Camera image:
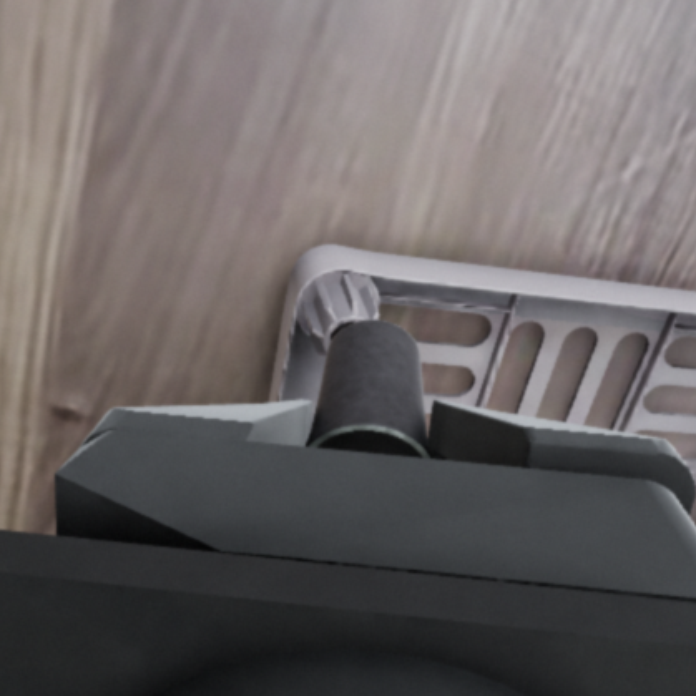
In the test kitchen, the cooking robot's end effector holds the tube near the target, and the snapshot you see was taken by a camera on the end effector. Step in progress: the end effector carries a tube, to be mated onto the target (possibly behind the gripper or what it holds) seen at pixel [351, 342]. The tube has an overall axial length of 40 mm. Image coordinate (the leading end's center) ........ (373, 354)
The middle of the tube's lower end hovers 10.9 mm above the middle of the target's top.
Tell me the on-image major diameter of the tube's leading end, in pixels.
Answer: 93
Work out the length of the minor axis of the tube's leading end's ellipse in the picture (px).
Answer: 72
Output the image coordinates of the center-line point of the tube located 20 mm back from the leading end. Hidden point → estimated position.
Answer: (370, 409)
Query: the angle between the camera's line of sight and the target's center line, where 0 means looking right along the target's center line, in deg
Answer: 30
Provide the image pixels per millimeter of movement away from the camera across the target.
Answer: 3.4
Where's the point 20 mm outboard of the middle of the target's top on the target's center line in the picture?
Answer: (365, 382)
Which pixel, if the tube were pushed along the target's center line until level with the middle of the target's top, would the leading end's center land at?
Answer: (365, 333)
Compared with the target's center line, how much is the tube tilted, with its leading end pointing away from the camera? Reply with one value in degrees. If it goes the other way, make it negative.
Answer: -4
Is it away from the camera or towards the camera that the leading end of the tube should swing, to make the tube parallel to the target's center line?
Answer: Away
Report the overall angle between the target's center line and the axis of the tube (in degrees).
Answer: 15
